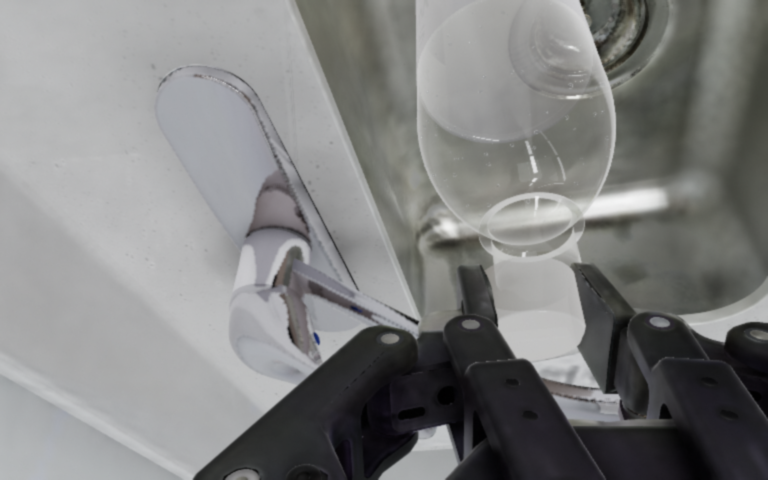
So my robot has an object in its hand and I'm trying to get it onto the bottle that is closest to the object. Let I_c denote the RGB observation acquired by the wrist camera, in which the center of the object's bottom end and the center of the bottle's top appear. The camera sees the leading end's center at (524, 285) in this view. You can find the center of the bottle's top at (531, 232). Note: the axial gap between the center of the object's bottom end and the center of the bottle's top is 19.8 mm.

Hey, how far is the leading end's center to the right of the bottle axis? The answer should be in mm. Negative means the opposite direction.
-4.6

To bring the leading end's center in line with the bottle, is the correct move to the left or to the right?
Right

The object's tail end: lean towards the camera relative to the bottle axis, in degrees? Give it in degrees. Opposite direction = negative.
-1.0

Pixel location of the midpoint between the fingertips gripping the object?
(522, 292)

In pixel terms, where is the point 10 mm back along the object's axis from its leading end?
(528, 314)

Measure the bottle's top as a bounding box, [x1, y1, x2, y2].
[478, 197, 584, 263]

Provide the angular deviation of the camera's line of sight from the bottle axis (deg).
51.5

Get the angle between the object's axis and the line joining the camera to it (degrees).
57.5

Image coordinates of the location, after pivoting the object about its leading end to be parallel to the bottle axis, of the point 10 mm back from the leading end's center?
(528, 314)

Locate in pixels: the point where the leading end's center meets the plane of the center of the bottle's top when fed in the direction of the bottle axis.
(516, 234)

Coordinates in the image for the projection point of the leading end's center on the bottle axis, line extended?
(540, 284)
